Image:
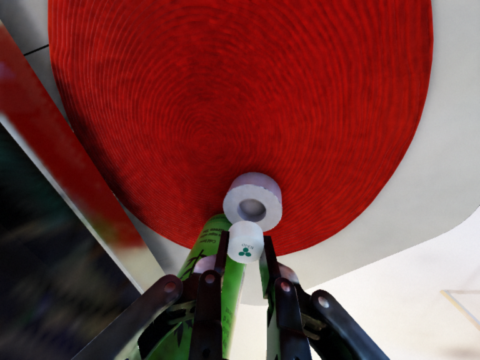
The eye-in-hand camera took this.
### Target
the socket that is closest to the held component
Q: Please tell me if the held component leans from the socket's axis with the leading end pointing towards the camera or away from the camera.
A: Away
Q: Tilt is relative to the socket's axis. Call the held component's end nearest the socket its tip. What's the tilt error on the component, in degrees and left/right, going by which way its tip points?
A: 10° left
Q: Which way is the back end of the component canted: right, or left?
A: It's canted right.
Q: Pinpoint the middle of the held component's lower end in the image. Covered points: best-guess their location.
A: (245, 234)
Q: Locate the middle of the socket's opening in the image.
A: (251, 210)
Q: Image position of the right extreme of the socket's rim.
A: (265, 214)
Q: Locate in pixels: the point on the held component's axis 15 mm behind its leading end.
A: (245, 248)
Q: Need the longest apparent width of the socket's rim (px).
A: 30 px
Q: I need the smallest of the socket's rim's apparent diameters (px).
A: 23 px
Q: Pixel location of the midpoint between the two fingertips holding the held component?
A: (244, 242)
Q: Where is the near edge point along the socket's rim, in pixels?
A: (254, 198)
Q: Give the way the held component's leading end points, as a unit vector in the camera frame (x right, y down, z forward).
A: [0.03, -0.40, 0.91]
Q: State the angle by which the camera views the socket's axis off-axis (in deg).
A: 39°
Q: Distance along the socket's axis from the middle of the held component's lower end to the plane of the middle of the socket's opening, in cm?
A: 3.40 cm
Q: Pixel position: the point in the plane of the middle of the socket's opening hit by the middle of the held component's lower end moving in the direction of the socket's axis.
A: (251, 209)
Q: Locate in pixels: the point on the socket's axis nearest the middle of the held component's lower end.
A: (245, 235)
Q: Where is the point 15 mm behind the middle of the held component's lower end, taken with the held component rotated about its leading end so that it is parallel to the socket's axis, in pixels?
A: (241, 248)
